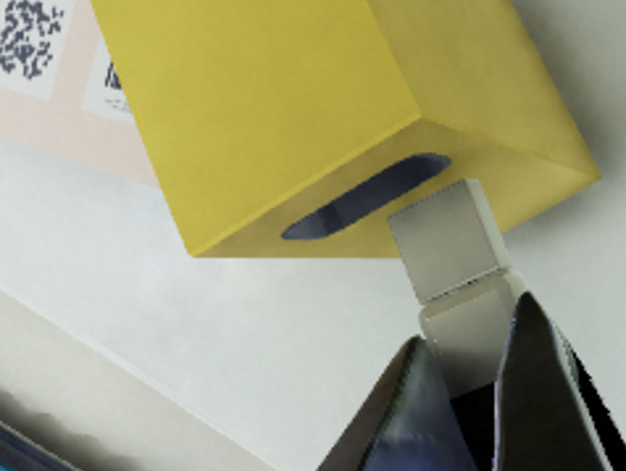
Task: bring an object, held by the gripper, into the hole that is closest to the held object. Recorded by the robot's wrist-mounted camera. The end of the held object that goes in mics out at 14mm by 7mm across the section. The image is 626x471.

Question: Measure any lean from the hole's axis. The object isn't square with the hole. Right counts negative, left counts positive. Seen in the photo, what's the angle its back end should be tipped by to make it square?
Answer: -4°
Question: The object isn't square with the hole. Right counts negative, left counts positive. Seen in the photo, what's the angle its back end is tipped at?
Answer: 4°
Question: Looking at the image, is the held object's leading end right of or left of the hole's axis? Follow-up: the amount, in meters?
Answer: Right, 0.0073 m
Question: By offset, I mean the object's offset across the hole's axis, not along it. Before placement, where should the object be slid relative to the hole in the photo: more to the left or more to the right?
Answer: It should be slid more to the left.
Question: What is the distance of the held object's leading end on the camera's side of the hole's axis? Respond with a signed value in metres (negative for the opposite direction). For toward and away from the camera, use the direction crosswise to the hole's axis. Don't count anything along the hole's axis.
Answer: -0.0035
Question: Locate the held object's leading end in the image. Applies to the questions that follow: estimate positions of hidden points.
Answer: [431, 197]
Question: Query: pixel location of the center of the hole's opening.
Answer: [366, 198]
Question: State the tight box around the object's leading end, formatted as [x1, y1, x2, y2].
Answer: [383, 176, 479, 217]
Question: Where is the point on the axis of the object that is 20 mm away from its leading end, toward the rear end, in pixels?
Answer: [490, 347]
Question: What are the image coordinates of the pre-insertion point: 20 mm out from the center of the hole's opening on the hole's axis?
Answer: [436, 347]
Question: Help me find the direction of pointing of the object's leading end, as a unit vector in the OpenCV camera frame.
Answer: [-0.36, -0.92, 0.11]
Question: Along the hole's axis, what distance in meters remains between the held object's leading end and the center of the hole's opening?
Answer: 0.0025 m
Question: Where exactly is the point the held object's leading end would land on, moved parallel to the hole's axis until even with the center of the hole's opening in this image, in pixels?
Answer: [423, 179]
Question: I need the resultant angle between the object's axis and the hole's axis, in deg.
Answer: 4°
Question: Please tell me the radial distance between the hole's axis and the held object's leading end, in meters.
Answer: 0.0081 m
